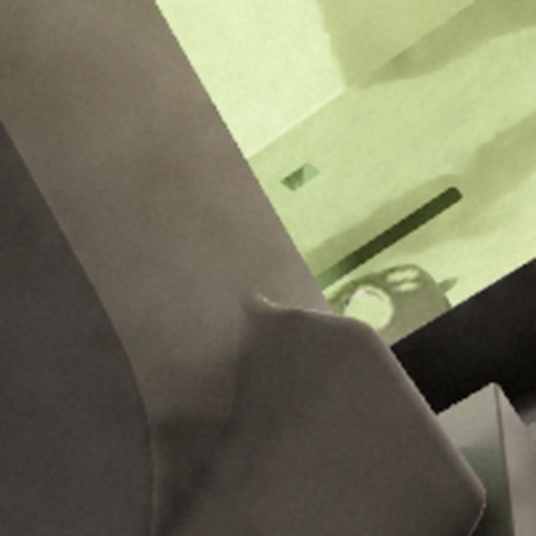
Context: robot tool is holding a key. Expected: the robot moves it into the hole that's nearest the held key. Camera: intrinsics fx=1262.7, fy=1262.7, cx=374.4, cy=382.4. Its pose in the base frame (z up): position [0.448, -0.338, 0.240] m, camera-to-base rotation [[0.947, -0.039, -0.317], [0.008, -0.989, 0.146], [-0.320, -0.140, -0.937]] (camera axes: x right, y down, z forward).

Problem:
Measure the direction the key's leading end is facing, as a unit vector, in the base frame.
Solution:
[-0.47, 0.88, -0.03]

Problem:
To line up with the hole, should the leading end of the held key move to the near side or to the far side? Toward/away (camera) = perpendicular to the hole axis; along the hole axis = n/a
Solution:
far side

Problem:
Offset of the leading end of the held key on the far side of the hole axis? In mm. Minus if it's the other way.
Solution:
-5.0

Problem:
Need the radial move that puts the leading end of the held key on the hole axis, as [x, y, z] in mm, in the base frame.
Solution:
[5.5, 3.1, -6.2]

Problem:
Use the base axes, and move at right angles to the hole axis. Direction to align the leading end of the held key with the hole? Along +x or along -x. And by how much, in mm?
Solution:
5.5 mm +x
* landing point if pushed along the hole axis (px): [334, 254]

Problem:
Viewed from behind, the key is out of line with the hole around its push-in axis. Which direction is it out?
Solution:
Clockwise

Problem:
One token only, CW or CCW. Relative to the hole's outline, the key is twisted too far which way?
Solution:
CW
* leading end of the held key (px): [350, 282]
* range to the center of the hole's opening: 19.4 cm
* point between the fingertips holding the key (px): [413, 438]
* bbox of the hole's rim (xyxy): [301, 185, 464, 294]
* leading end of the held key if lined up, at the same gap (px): [398, 268]

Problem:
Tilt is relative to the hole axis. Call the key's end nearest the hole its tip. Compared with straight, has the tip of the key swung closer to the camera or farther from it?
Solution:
farther

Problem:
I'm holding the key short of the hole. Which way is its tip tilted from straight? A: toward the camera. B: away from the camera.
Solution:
B

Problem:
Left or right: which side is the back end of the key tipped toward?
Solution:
Left

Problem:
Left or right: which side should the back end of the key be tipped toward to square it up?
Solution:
Right

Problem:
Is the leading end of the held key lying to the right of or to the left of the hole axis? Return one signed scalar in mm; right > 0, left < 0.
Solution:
-7.3

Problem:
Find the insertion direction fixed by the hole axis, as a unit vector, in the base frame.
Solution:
[-0.49, 0.87, 0.00]
